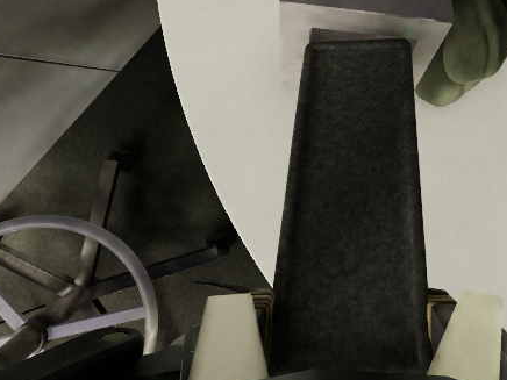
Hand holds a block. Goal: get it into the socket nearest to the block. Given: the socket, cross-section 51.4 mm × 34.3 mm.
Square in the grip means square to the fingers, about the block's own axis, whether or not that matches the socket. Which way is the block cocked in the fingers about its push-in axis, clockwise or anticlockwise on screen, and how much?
anticlockwise, 6°

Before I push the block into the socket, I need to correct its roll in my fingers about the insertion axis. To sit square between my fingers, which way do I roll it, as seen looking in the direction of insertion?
Clockwise

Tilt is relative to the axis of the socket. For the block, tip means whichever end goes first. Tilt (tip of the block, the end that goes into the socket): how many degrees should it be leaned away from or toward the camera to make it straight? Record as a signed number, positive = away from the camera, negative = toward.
-8°

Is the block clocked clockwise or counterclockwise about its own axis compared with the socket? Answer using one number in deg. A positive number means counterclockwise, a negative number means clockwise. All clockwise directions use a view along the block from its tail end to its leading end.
14
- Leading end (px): (360, 59)
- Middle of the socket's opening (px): (360, 52)
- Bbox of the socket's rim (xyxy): [306, 27, 419, 73]
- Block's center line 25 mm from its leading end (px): (359, 103)
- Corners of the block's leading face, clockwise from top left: (308, 40), (408, 36), (407, 77), (319, 80)
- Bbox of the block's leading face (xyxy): [308, 36, 408, 80]
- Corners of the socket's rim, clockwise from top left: (310, 27), (419, 39), (402, 73), (306, 64)
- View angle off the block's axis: 52°
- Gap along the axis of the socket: 6.0 mm
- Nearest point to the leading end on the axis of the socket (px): (359, 62)
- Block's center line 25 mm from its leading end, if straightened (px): (359, 107)
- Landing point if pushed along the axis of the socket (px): (361, 49)
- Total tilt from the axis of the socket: 8°
